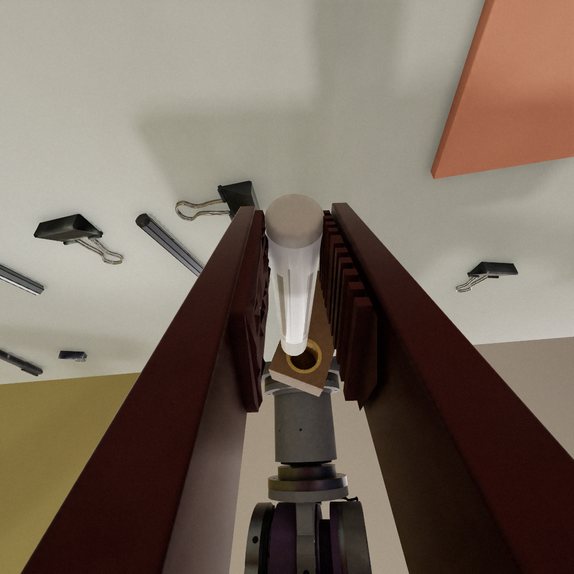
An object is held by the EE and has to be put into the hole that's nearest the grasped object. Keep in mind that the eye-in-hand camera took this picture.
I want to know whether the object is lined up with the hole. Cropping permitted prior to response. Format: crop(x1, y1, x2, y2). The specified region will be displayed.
crop(230, 290, 330, 390)
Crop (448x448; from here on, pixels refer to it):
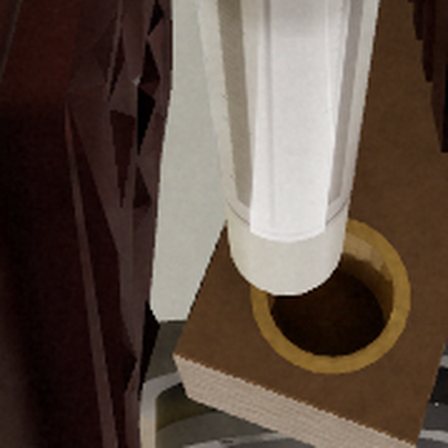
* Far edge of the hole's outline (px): x=333, y=230
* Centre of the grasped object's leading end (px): x=286, y=240
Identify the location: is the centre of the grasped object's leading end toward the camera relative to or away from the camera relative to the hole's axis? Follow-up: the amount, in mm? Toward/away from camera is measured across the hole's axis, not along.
Away, 0.1 mm
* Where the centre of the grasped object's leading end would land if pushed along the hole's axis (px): x=286, y=289
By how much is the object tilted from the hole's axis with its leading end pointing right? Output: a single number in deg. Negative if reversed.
0
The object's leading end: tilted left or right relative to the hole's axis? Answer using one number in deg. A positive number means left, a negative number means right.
0
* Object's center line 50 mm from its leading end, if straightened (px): x=285, y=77
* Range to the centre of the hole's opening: 18.7 cm
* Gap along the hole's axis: 22.9 mm
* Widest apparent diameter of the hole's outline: 129 px
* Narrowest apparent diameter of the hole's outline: 125 px
